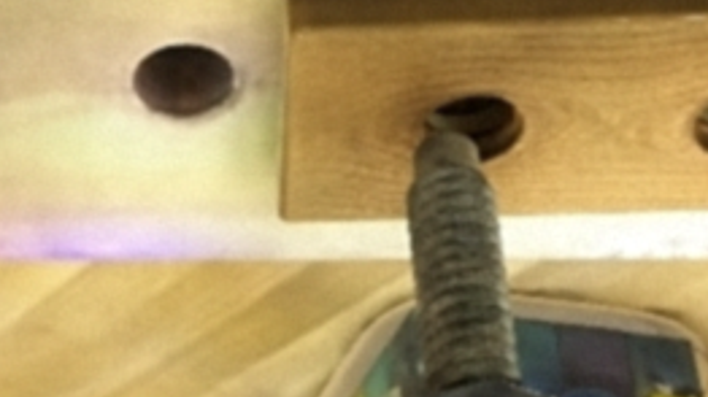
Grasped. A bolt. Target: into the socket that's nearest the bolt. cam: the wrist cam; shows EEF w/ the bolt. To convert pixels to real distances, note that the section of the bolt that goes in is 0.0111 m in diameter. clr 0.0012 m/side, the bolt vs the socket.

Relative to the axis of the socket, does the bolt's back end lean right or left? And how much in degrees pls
Left, 1°
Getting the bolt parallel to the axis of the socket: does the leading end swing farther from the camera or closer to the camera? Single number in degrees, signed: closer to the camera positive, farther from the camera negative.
1
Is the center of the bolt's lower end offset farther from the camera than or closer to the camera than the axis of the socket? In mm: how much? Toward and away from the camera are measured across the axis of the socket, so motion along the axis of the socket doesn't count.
Closer, 2.4 mm
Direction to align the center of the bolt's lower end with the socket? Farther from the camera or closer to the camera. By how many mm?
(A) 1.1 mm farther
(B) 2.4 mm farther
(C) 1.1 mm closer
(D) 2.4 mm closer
B
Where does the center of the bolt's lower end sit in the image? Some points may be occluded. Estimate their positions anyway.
(444, 151)
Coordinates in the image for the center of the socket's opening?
(471, 131)
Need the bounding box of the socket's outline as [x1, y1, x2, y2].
[420, 97, 523, 164]
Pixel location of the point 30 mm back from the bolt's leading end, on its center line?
(466, 340)
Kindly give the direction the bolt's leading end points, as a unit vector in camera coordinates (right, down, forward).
[0.02, -0.86, 0.51]
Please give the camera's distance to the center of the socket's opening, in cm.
20.2 cm
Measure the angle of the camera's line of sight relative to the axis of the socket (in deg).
51°
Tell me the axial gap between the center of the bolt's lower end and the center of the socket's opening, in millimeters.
4.4 mm
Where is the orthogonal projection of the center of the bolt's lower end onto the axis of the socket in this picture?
(475, 157)
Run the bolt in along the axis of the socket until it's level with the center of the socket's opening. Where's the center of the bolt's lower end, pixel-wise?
(440, 125)
